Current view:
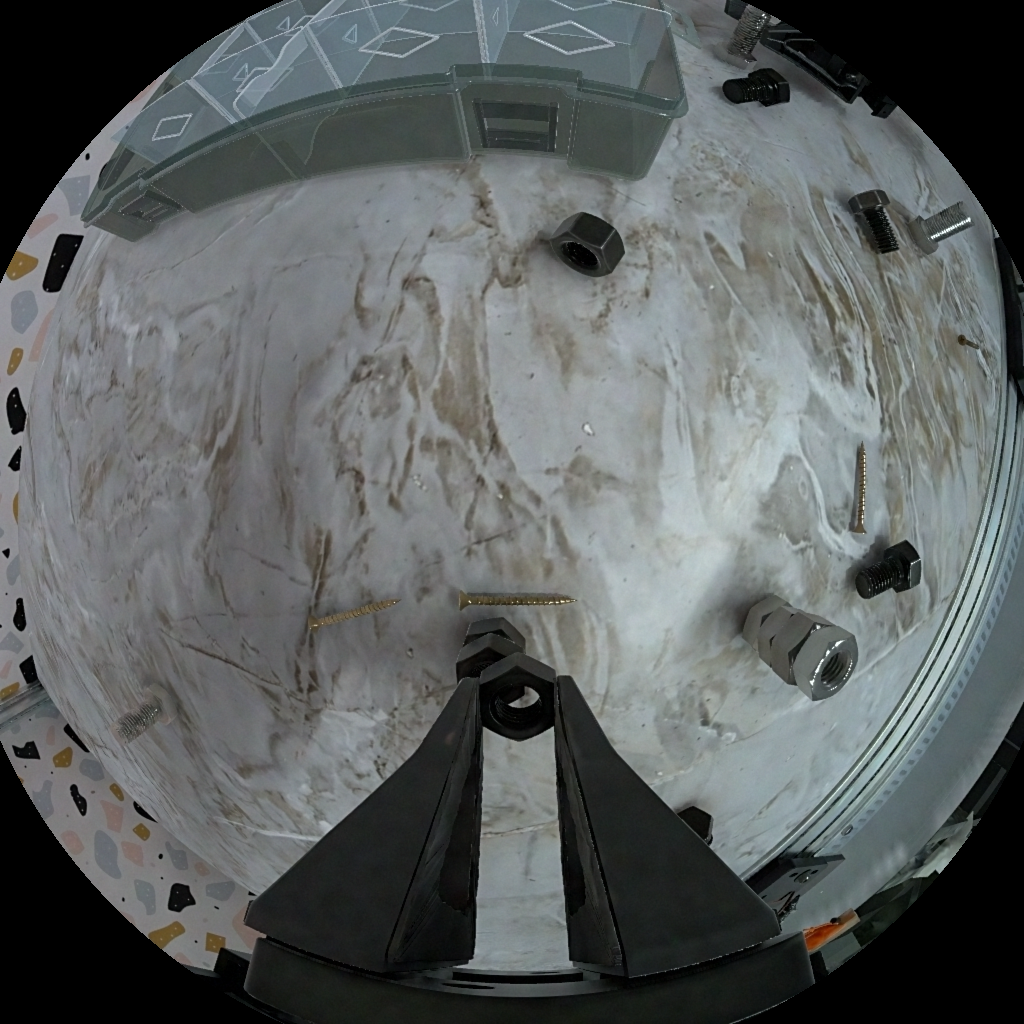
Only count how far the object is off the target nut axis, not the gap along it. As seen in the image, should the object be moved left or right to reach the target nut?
Left
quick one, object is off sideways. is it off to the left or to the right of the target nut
to the right
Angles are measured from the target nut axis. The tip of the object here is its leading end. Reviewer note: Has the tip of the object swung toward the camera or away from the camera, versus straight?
The tip has swung 7° away from the camera.
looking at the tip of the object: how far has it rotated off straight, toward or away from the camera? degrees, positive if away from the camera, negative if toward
+7°
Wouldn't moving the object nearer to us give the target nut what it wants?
No
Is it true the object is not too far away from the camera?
Yes
